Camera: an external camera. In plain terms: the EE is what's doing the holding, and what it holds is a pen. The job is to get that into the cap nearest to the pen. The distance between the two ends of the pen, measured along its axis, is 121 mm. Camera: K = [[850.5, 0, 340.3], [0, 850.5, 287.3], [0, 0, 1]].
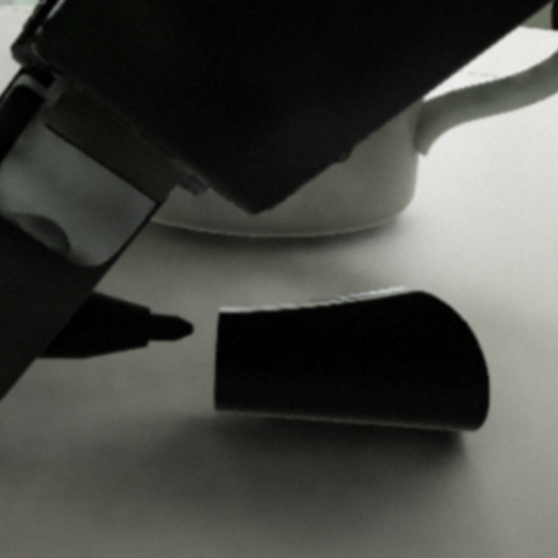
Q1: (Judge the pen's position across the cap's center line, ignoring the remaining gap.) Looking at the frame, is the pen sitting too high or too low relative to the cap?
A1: Too high

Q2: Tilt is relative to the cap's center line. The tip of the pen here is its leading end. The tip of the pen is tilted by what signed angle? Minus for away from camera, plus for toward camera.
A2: -13°

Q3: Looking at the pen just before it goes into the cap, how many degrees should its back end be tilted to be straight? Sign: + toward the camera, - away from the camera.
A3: -13°
